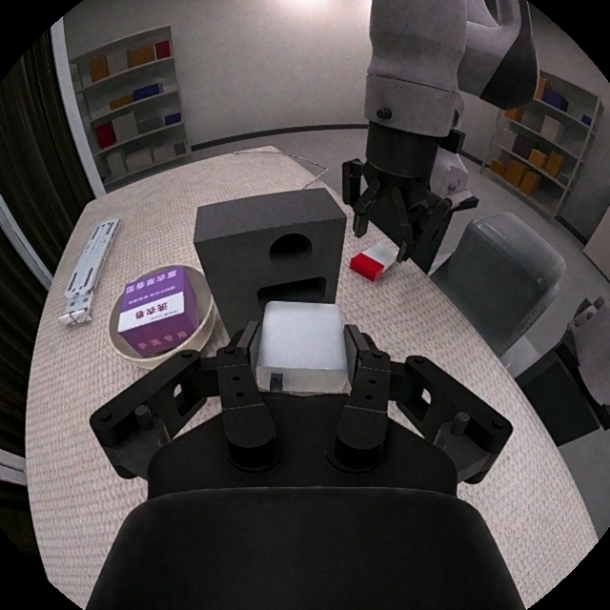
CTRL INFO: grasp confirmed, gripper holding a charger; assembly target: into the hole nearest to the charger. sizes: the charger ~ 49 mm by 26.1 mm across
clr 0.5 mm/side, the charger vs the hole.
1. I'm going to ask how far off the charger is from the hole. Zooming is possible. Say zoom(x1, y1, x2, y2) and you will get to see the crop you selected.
zoom(210, 260, 410, 460)
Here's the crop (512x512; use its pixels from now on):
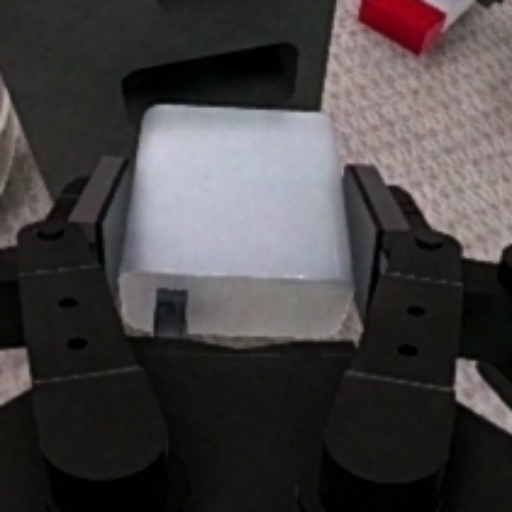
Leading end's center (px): (237, 143)
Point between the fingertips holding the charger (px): (237, 207)
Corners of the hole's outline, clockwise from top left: (118, 72), (300, 39), (293, 102), (130, 135)
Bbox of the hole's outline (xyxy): [118, 39, 300, 135]
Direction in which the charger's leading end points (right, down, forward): [0.01, -0.69, 0.73]
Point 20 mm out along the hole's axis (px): (229, 144)
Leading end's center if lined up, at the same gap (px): (230, 147)
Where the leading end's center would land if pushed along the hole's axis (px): (218, 85)
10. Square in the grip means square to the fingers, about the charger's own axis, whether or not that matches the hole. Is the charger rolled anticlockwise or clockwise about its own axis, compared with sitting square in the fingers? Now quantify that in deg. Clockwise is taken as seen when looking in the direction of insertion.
Clockwise, 2°
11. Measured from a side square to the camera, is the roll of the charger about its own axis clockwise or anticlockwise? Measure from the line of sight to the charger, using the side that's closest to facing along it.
Clockwise
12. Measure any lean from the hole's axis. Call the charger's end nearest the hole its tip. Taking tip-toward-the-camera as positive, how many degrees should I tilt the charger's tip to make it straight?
11 degrees
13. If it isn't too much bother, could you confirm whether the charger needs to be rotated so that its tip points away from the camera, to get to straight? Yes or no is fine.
No
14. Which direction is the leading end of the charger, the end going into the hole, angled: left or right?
right
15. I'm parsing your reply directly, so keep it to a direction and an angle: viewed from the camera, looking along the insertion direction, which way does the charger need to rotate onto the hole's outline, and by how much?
counterclockwise 4°
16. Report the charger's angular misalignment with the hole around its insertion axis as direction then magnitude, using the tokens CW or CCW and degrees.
CW 4
